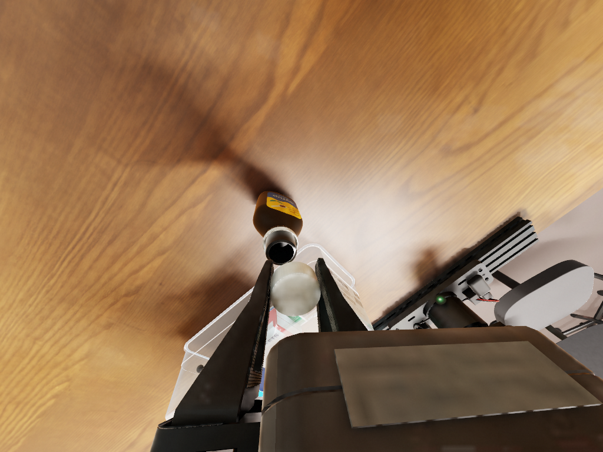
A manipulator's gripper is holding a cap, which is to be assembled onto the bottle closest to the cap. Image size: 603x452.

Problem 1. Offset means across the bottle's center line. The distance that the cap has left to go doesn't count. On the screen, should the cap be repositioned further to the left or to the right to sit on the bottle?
It should be repositioned further to the left.

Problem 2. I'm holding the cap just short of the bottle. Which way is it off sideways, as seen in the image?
Right.

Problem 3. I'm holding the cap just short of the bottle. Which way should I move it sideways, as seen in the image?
Left.

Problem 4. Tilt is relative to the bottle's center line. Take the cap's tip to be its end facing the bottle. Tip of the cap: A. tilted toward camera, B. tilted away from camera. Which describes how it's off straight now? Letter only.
B

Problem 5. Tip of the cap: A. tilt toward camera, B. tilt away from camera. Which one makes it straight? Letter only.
A

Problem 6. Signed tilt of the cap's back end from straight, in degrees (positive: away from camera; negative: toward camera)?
-11°

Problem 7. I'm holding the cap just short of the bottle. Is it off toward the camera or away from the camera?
It's off away from the camera.
